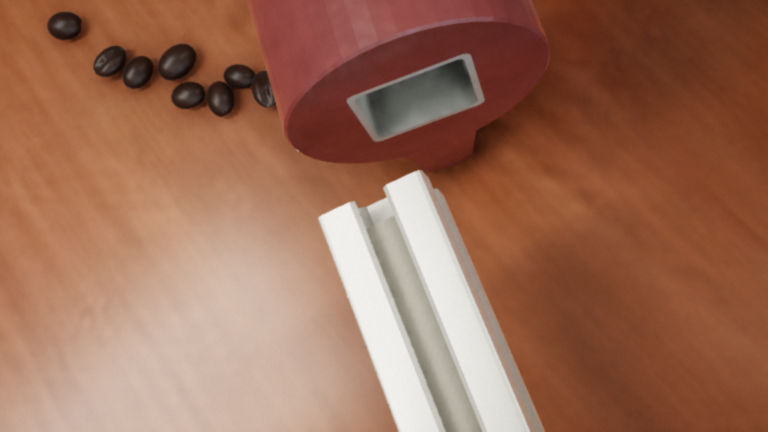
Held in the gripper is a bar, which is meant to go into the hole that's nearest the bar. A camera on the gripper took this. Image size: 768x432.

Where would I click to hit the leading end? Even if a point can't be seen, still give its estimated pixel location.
[383, 206]
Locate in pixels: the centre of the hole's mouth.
[419, 100]
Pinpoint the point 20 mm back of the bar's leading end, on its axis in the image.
[421, 302]
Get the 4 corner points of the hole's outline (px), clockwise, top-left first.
[353, 99], [463, 57], [478, 102], [379, 138]
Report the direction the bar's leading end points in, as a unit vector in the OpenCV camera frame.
[-0.36, -0.88, 0.31]
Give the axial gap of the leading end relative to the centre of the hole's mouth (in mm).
20.7
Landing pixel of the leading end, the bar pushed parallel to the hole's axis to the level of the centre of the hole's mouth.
[354, 113]
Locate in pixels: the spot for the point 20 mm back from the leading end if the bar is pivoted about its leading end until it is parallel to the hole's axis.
[413, 304]
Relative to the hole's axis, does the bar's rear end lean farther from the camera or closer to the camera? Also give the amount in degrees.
1° farther
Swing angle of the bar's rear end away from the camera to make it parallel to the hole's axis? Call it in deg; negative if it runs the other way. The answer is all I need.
-1
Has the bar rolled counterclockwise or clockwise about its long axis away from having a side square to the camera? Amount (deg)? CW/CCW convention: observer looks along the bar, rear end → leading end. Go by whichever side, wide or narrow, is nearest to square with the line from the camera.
9° counterclockwise
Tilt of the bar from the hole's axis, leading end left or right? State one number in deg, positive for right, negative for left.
-4
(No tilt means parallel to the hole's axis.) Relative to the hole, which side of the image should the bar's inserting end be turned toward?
Right
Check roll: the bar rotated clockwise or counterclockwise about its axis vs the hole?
counterclockwise
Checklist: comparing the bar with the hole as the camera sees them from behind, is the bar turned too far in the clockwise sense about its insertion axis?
No
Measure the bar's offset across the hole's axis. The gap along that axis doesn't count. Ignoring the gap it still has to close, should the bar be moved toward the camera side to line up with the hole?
No
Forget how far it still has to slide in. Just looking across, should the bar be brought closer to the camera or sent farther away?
farther away
